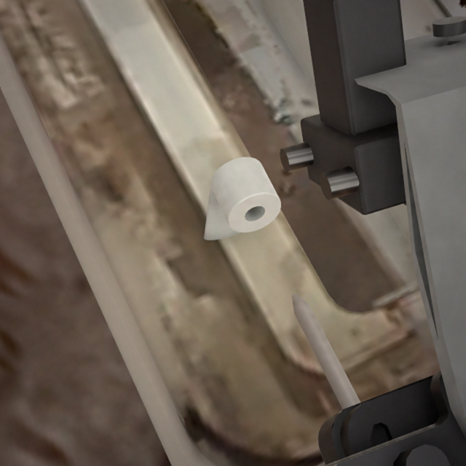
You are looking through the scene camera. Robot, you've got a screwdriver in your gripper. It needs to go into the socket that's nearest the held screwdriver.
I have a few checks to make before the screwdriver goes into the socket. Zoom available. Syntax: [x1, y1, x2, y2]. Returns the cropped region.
[150, 140, 370, 360]
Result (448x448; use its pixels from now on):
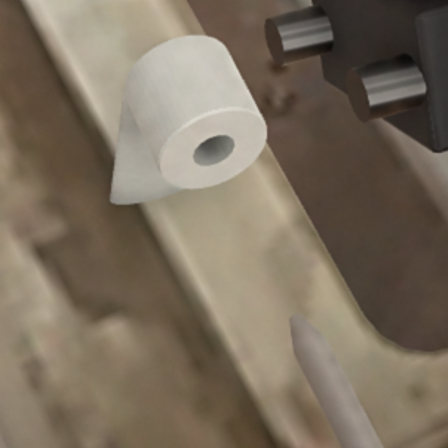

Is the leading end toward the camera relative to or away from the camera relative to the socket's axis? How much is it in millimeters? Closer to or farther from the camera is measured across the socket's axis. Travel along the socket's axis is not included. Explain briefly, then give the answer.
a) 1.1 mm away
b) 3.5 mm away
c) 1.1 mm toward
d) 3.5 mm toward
Leading end at (293,314), socket at (213,150)
Gap along the axis ≈ 31.4 mm
Pushed straight in, it lands at (218,162)
Its miss has a component of 12.6 px away from the camera
Scale that way ≈ 3.61 px/mm
Offset = 12.6 / 3.61 = 3.5 mm
Answer: b
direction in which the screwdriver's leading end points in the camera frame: [-0.36, -0.75, 0.55]
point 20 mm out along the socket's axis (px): (260,246)
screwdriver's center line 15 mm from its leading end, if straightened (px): (333,395)
